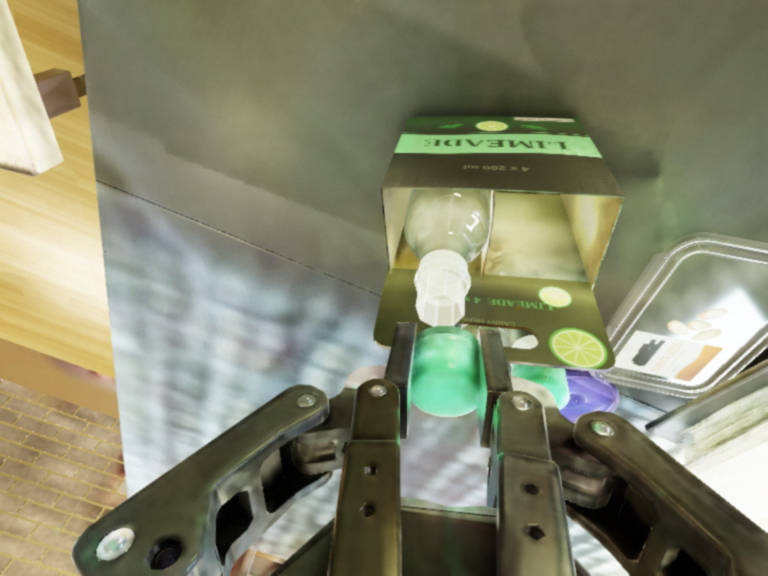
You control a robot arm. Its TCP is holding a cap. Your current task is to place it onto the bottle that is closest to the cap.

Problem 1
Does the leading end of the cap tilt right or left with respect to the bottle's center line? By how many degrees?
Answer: Left, 1 degree

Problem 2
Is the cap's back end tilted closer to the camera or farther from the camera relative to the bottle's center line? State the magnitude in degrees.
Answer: Closer, 1 degree

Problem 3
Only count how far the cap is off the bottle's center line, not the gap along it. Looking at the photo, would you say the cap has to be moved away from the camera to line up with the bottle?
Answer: Yes

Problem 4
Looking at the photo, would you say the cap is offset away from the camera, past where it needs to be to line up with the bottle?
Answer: No
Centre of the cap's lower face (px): (446, 349)
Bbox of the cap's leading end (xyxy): [412, 325, 481, 372]
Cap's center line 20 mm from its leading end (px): (444, 394)
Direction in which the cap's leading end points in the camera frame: [0.15, -0.62, 0.77]
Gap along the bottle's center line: 26.8 mm
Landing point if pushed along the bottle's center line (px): (448, 301)
